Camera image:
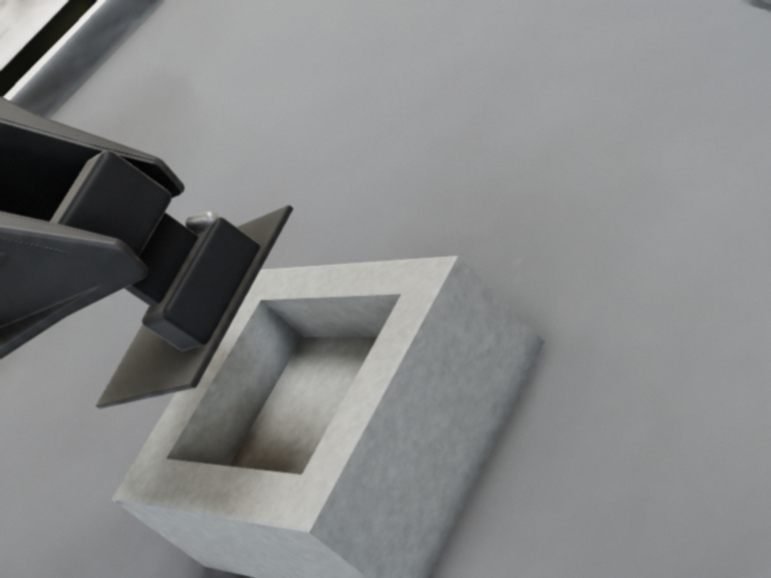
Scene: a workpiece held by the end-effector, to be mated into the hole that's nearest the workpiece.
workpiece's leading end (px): (193, 313)
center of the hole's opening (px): (279, 379)
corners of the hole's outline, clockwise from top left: (260, 300), (401, 294), (301, 474), (166, 458)
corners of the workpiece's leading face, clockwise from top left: (190, 250), (294, 207), (196, 388), (99, 409)
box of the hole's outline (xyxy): [166, 294, 401, 474]
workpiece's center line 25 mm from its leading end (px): (123, 265)
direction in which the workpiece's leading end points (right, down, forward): [0.75, 0.55, 0.37]
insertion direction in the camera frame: [0.64, 0.60, 0.49]
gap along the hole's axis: 33.2 mm
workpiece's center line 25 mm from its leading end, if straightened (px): (131, 261)
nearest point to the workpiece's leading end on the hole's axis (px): (202, 314)
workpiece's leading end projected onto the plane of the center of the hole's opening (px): (269, 376)
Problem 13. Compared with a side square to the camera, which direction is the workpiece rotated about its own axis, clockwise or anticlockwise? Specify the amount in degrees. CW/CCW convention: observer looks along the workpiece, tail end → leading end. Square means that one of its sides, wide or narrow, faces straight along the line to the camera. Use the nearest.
20 degrees anticlockwise
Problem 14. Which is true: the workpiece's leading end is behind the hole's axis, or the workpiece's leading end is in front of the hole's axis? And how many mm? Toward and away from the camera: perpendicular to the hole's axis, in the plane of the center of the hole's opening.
5.9 mm behind
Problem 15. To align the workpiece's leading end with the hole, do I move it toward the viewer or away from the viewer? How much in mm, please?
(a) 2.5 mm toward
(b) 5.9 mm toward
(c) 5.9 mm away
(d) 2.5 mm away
b
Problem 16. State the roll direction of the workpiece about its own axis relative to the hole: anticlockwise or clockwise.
anticlockwise
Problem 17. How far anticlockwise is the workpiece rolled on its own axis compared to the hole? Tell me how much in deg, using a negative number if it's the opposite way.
+2
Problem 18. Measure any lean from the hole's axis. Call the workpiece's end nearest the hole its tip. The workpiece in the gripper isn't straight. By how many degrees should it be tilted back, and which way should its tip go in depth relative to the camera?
8°, tip away from the camera
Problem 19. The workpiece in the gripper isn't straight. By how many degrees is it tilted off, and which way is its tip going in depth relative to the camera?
8°, tip toward the camera
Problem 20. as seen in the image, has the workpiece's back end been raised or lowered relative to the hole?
it's been lowered.
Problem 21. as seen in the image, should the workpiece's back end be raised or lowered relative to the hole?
it should be raised.
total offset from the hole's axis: 6.0 mm
